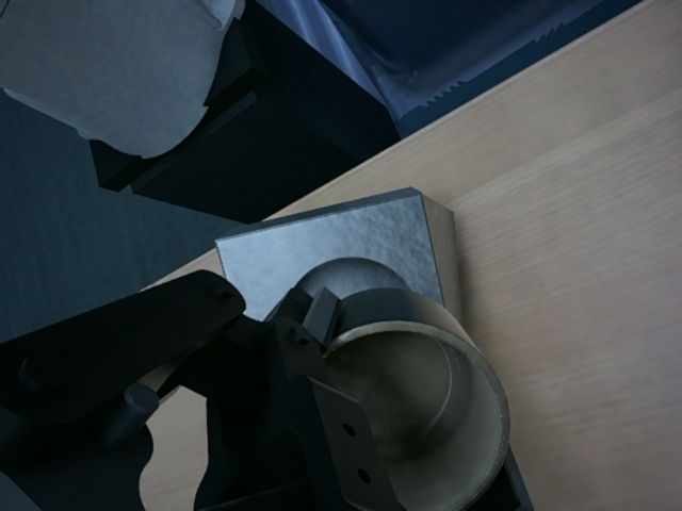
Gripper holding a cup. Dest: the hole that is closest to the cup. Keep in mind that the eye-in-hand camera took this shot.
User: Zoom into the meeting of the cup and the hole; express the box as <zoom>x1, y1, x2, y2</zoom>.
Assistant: <zoom>180, 130, 500, 450</zoom>
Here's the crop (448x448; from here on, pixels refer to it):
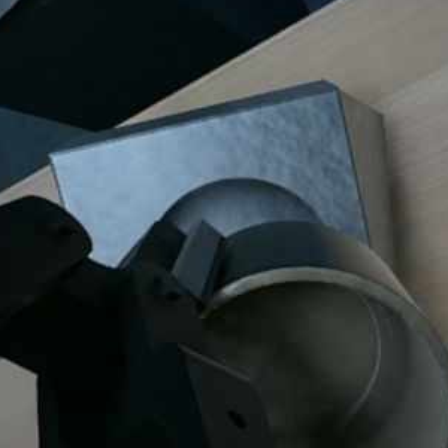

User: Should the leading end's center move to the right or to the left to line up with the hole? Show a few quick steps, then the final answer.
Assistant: Leading end at [287, 338], hole at [240, 272]
Gap along the axis ≈ 59.6 mm
Pushed straight in, it lands at [274, 262]
Its miss has a component of 34.6 px to the right
Scale that way ≈ 3.33 px/mm
Offset = 34.6 / 3.33 = 10.4 mm
So: Left

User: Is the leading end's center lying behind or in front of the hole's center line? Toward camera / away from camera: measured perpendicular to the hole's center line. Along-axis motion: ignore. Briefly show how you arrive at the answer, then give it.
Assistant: Leading end at [287, 338], hole at [240, 272]
Gap along the axis ≈ 59.6 mm
Pushed straight in, it lands at [274, 262]
Its miss has a component of 6.3 px toward the viewer
Scale that way ≈ 3.2 px/mm
Offset = 6.3 / 3.2 = 2.0 mm
So: In front

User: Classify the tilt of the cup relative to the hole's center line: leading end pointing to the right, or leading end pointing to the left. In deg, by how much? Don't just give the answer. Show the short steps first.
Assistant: Leading end at [287, 338]
30 mm back along its center line: [298, 399]
If it were straight, that would be at [298, 399]
The difference has a component of 0.4 px to the left
At about 5.37 px/mm, that's 0.4 / 5.37 = 0.1 mm
Its back end leans asin(0.1 / 30) = 0° that way
So: 0 deg

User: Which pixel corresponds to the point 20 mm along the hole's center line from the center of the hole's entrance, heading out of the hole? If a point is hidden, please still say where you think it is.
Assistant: [241, 294]

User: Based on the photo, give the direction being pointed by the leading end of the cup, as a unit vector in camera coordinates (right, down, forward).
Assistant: [0.01, -0.17, 0.98]

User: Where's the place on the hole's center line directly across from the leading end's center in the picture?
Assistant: [242, 351]

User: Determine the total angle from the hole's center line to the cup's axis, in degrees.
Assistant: 0
